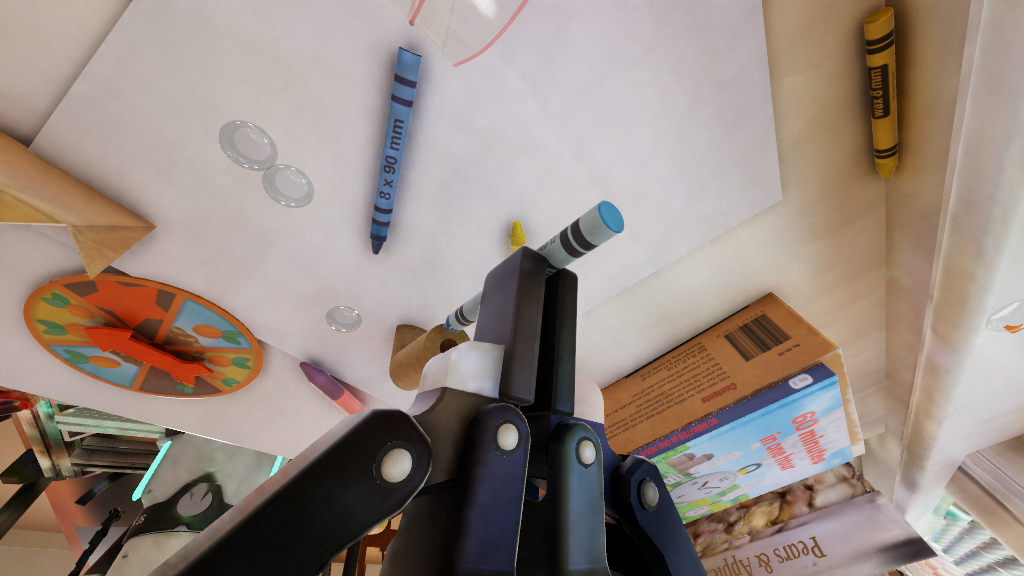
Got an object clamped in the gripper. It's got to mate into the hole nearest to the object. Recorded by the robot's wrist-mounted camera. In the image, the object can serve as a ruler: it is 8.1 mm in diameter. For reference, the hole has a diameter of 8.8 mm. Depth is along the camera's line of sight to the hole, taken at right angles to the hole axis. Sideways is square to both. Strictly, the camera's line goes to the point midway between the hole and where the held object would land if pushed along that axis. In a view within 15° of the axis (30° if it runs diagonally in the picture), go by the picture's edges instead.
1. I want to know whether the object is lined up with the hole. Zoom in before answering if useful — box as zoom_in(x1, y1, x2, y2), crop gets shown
zoom_in(390, 280, 490, 380)
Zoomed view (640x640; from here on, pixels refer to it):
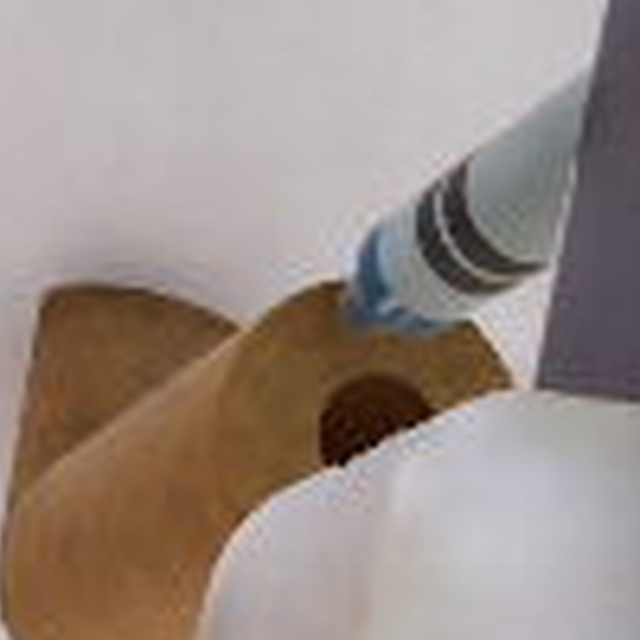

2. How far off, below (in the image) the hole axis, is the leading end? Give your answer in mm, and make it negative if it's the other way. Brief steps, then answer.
Leading end at (358, 312), hole at (380, 437)
Gap along the axis ≈ 2.8 mm
Pushed straight in, it lands at (341, 323)
Its miss has a component of 118.2 px up in the image
Scale that way ≈ 14.94 px/mm
Offset = 118.2 / 14.94 = 7.9 mm
Final answer: -7.9

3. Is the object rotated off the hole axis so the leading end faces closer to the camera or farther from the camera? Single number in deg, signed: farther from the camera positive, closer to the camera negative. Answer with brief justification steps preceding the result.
If it were straight, the object would be seen about 28° from end-on
It's seen about 28° from end-on
Its tail end leans 28 - 28 = 0°
Final answer: 0

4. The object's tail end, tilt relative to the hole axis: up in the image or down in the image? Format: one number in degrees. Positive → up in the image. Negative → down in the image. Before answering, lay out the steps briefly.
Leading end at (358, 312)
20 mm back along its center line: (491, 222)
If it were straight, that would be at (494, 222)
The difference has a component of 1.9 px up in the image
At about 16.9 px/mm, that's 1.9 / 16.9 = 0.1 mm
Its tail end leans asin(0.1 / 20) = 0° that way
Final answer: 0
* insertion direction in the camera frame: [-0.55, 0.36, 0.75]
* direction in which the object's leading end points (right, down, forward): [-0.55, 0.36, 0.76]
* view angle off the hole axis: 27°
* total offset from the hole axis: 8.1 mm
